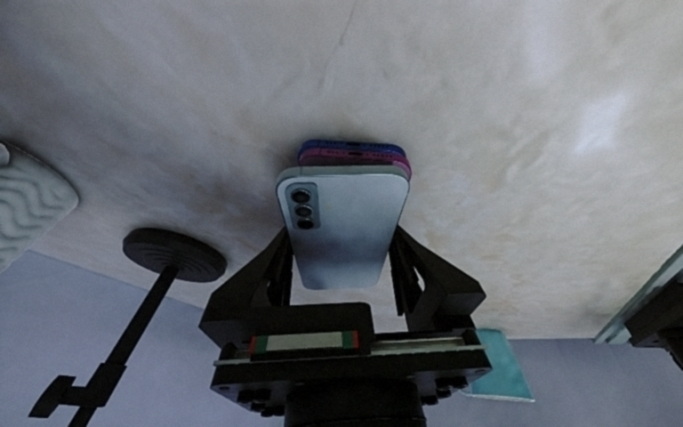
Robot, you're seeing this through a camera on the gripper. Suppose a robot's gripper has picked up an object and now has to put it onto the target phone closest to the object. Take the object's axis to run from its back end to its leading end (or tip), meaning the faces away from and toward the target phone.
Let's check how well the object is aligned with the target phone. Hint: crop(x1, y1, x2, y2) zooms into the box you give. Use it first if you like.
crop(220, 90, 490, 360)
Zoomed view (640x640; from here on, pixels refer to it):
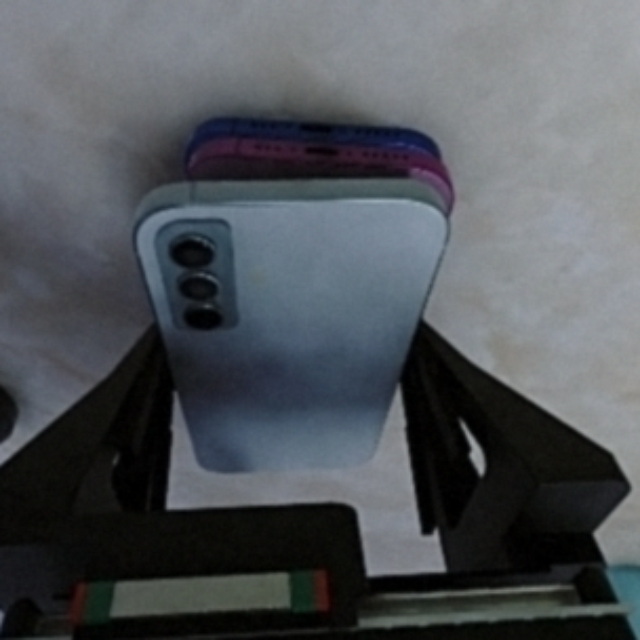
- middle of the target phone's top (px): (306, 332)
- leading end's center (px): (287, 361)
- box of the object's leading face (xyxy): [125, 174, 455, 457]
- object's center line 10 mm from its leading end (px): (289, 388)
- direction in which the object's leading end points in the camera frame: [-0.05, -0.77, 0.64]
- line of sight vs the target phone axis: 55°
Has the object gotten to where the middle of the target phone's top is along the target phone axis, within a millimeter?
no
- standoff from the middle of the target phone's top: 17.4 mm
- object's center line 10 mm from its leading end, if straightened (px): (284, 388)
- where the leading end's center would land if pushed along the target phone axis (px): (292, 318)
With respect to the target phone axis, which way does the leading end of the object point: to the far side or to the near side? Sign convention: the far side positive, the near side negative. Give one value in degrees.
1
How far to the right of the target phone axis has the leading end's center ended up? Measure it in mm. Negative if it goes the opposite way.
-5.6
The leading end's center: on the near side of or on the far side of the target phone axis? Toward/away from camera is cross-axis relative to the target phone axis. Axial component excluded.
near side
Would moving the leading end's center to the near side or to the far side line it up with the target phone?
far side
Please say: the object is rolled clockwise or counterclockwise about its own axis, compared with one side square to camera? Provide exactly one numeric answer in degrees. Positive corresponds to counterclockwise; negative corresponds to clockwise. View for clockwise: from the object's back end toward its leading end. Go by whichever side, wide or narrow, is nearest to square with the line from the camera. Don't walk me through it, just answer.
-3
